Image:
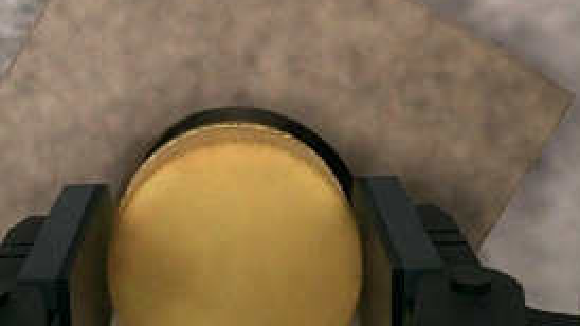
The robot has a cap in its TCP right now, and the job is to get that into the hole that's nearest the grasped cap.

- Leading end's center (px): (234, 238)
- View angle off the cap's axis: 15°
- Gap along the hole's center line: 0.0043 m
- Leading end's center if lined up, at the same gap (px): (233, 243)
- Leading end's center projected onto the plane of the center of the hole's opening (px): (238, 233)
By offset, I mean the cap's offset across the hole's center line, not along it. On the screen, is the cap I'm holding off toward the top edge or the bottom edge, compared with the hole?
top
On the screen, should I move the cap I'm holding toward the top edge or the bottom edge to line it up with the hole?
bottom
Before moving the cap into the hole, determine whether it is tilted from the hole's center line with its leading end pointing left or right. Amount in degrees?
10° left
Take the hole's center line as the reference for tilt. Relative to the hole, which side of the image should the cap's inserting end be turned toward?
Right
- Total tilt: 10°
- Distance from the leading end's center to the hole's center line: 0.0008 m
